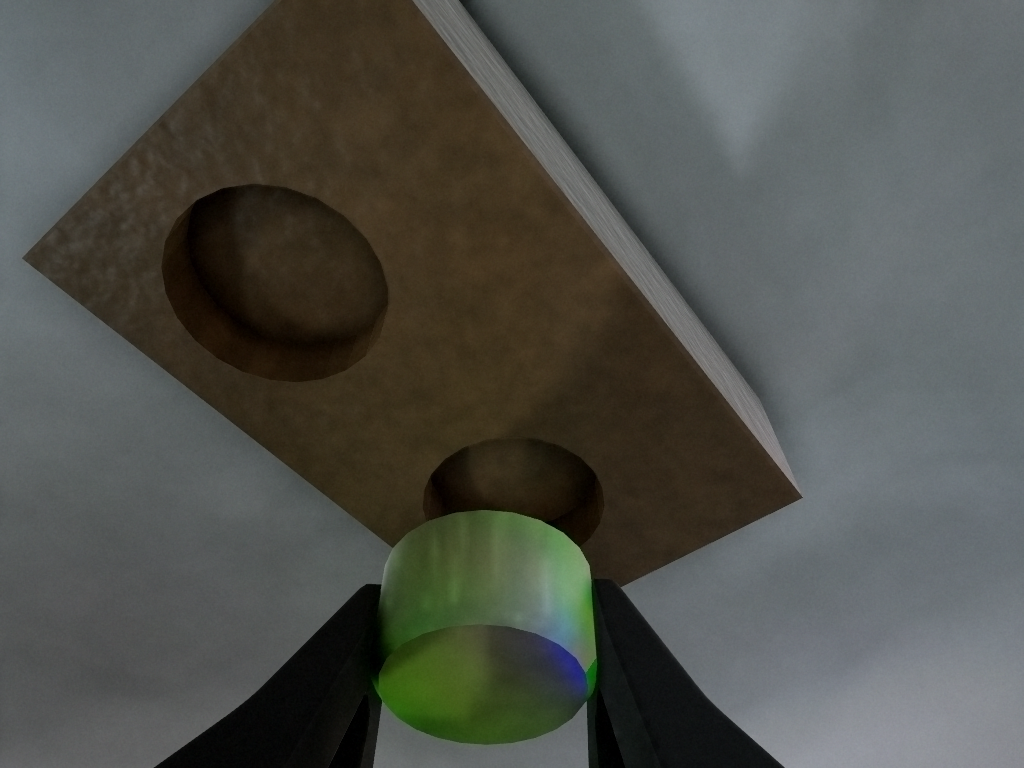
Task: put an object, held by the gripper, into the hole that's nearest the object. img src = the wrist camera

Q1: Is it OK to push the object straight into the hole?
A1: No. Shift the object 4 mm right and 4 mm away from the camera. Then push it straight in.
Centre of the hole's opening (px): (513,506)
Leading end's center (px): (487,583)
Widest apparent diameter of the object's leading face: 208 px
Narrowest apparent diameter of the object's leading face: 135 px
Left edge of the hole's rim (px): (422,505)
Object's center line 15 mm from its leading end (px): (483,675)
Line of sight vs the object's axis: 51 degrees
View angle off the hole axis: 45 degrees
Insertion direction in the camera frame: [0.00, -0.58, 0.81]
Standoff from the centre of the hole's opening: 20 mm
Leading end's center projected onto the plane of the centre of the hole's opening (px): (490,488)
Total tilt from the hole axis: 1 degree
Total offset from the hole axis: 6 mm
